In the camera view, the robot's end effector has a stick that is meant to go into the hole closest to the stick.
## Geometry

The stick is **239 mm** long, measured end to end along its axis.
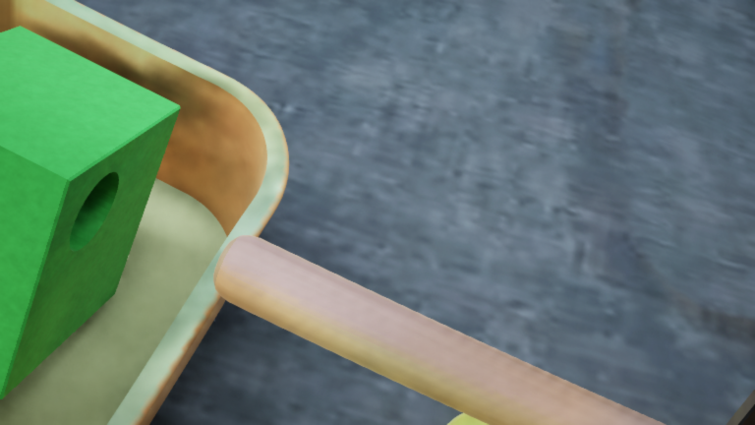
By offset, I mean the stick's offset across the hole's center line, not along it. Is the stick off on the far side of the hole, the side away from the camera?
No

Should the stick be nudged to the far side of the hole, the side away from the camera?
Yes

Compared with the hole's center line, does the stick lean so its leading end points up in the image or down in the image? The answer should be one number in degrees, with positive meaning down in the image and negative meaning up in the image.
2

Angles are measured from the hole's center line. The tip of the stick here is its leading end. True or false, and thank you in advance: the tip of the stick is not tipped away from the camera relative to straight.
False

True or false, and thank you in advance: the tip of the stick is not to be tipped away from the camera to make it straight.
True

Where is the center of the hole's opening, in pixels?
[94, 211]

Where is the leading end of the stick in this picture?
[223, 260]

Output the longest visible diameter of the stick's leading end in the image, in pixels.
61

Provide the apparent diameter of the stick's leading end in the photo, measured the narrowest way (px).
13

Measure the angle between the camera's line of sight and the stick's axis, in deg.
77

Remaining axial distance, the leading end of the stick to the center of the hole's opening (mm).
34 mm

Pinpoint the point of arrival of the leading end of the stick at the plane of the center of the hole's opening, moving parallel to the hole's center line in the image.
[82, 188]
